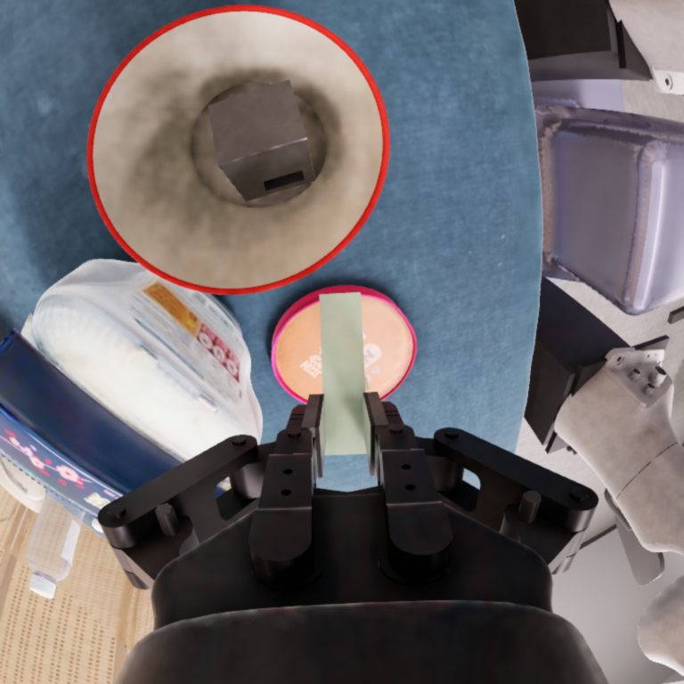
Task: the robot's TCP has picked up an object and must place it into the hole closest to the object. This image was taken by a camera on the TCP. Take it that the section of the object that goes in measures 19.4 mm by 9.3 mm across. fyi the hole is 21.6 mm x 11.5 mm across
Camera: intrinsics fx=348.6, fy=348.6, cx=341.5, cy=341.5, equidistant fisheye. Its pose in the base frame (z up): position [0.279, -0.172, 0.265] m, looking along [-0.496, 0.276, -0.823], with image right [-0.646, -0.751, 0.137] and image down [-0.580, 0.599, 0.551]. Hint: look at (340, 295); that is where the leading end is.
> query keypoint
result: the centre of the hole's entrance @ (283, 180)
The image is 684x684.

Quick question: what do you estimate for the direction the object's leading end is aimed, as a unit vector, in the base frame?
[0.56, -0.54, -0.63]
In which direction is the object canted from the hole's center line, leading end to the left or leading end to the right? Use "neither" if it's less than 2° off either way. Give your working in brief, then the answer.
Leading end at (340, 295)
50 mm back along its center line: (344, 400)
If it were straight, that would be at (367, 395)
The difference has a component of 23.4 px to the left
At about 2.1 px/mm, that's 23.4 / 2.1 = 11.1 mm
Its tail end leans asin(11.1 / 50) = 13° that way, so its leading end points to the right
Answer: right
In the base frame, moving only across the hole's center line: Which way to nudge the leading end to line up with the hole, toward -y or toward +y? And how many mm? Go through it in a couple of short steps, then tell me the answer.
Move to the right ≈ -12.3 mm, along [-0.47, -0.88, -0.02]
Move further from the camera ≈ 0.7 mm, along [-0.47, 0.27, -0.84]
y: -12.3 × -0.88 + 0.7 × 0.27 = 11.0 mm
Answer: +y, 11.0 mm
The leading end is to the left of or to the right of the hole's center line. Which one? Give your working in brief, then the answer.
Leading end at (340, 295), hole at (283, 180)
Gap along the axis ≈ 66.2 mm
Pushed straight in, it lands at (306, 173)
Its miss has a component of 24.0 px to the right
Scale that way ≈ 1.95 px/mm
Offset = 24.0 / 1.95 = 12.3 mm
Answer: right
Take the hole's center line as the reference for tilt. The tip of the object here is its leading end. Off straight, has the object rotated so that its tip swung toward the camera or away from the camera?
Away from the camera
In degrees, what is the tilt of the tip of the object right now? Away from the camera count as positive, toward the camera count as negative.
+7°
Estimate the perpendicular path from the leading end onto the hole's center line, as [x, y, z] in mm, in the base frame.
[5.5, 11.0, -0.4]
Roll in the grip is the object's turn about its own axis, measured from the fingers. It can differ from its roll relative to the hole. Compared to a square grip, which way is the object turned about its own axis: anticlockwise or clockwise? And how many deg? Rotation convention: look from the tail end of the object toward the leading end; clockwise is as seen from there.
anticlockwise, 2°
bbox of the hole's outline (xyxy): [260, 170, 304, 191]
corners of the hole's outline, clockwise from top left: (260, 182), (302, 170), (304, 179), (265, 191)
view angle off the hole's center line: 64°
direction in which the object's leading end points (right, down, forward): [-0.04, -1.00, 0.09]
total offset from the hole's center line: 12.3 mm
